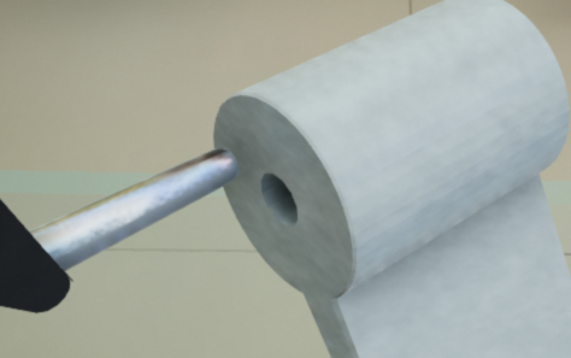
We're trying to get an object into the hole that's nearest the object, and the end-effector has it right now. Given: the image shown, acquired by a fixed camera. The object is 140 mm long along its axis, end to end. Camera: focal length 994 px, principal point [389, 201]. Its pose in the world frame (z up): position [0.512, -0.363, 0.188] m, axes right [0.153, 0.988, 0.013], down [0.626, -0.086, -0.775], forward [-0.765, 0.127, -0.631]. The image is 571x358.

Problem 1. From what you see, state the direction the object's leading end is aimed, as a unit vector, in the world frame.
[-0.56, 0.83, 0.00]

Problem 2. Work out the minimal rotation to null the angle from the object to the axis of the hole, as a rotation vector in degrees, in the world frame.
[0, 0, 0]
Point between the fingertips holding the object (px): [51, 284]
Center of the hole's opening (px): [279, 200]
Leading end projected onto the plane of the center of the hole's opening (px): [255, 149]

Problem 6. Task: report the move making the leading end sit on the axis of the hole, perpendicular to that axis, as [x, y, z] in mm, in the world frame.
[5.4, 3.6, -8.8]
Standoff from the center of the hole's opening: 5.6 mm
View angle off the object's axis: 64°
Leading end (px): [232, 160]
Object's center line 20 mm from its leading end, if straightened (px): [141, 205]

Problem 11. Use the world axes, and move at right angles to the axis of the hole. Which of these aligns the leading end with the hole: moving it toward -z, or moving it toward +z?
-z
